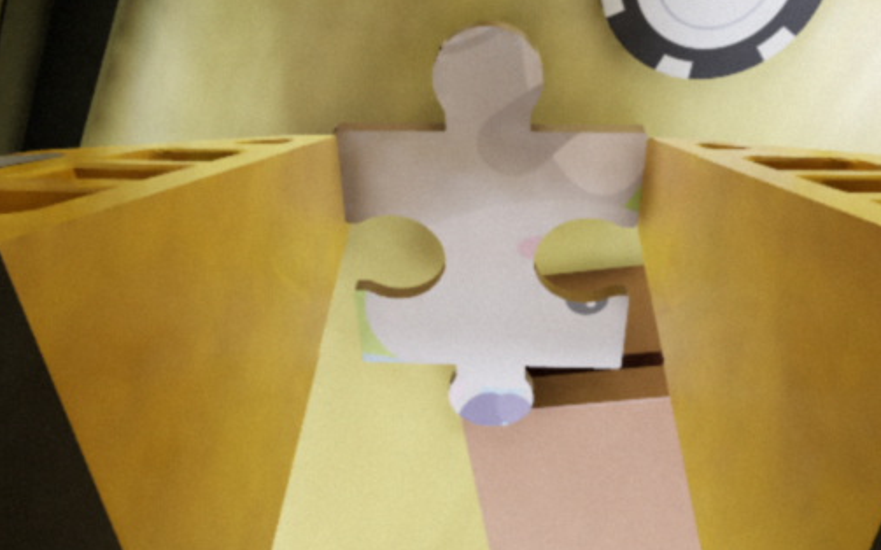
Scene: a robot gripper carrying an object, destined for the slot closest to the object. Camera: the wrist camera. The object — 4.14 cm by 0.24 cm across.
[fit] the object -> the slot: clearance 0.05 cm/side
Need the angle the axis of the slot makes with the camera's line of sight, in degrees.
43.8

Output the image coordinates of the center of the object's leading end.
(491, 420)

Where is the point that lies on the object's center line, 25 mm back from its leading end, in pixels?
(490, 308)

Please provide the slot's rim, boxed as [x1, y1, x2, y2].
[506, 344, 738, 379]

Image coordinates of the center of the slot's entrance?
(619, 362)

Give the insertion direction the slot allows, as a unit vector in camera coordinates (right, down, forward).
[0.14, 0.88, 0.46]

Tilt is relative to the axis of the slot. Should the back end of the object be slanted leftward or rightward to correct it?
It should be slanted leftward.

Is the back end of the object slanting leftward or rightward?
It slants rightward.

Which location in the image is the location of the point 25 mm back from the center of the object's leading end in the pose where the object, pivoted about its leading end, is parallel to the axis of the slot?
(470, 309)

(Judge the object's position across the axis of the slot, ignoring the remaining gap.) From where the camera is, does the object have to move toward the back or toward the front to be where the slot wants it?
back

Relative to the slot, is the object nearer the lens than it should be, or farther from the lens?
Nearer

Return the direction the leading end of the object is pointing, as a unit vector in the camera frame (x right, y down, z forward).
[0.02, 0.88, 0.47]

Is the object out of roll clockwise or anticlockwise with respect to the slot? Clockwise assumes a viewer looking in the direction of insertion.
Clockwise

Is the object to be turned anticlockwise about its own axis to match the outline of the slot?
Yes

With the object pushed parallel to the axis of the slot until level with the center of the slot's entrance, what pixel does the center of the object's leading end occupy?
(492, 427)
